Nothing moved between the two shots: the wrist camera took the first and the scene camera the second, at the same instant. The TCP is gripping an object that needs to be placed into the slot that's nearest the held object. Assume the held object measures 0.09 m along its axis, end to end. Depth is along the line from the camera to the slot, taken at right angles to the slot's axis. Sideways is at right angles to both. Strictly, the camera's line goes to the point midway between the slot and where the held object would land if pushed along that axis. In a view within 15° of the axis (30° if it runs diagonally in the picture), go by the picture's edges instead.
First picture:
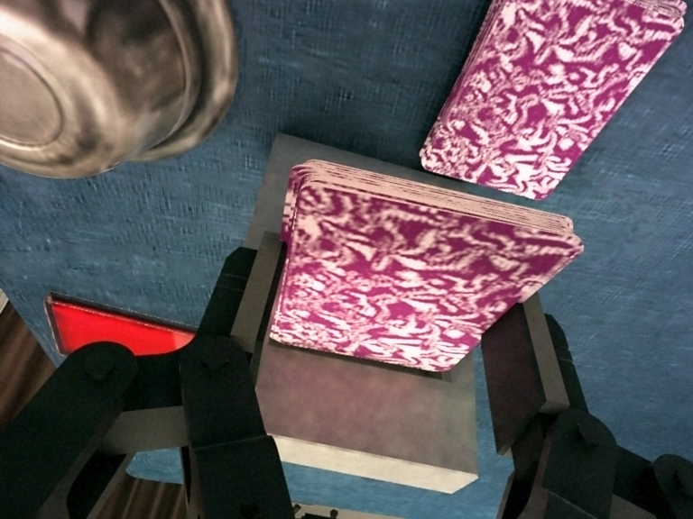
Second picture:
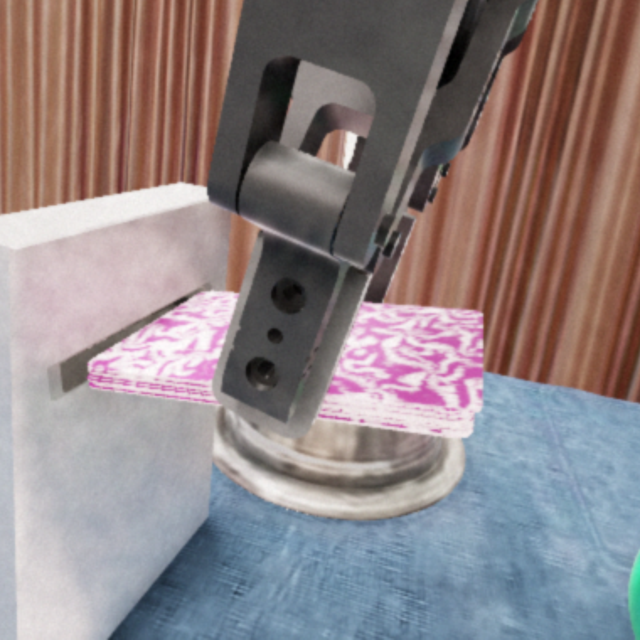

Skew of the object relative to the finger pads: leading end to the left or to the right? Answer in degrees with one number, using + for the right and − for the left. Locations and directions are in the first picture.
-1
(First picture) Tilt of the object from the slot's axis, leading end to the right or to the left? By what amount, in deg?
0°
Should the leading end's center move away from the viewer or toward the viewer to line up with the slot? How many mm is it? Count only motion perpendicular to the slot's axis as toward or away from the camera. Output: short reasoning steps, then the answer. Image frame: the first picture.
The first picture: leading end at [355, 349], slot at [353, 349]
The second picture: leading end at [151, 330], slot at [147, 329]
Let g be the gap along the axis, d the offset away from the first picture's camera, and s the offset to the right in the first picture
s ≈ 0.5 mm
In the first picture it looks 0.5 mm out along the axis: 0.51 g + 0.86 d = 0.5
In the second picture it looks 1.0 mm out along the axis: 0.84 g + 0.07 d - 0.53 s = 1.0
Solving: g = 1.5 mm, d = -0.3 mm
So: away, 0.3 mm
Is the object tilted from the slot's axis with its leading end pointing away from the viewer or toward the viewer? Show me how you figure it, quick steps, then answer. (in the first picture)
If it were straight, the object would be seen about 31° from end-on
It's seen about 22° from end-on
Its back end leans 31 - 22 = 9° toward the viewer, so its leading end points away from the viewer
So: away
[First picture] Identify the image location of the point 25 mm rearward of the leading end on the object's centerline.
[371, 321]
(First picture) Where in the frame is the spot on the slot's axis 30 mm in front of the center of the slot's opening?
[380, 304]
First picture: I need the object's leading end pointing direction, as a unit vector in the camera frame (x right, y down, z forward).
[-0.18, 0.47, 0.86]
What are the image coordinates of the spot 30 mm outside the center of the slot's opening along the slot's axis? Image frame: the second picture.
[241, 357]
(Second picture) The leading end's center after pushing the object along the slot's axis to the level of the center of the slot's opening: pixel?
[146, 328]
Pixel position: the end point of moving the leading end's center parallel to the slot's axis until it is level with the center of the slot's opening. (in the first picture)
[354, 351]
